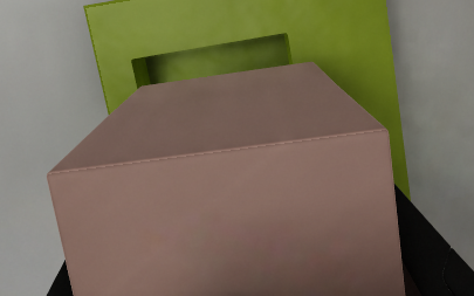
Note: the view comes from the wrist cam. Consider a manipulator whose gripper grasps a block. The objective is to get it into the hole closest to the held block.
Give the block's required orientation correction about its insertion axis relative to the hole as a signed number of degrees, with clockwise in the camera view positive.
-2°
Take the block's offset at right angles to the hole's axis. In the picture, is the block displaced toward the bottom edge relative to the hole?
Yes
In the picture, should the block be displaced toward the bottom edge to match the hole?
No
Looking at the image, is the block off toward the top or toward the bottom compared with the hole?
It's off toward the bottom of the image.
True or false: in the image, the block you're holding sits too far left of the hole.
False
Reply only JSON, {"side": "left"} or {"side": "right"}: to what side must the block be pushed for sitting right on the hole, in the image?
{"side": "left"}
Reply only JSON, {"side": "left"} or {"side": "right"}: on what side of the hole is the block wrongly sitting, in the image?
{"side": "right"}
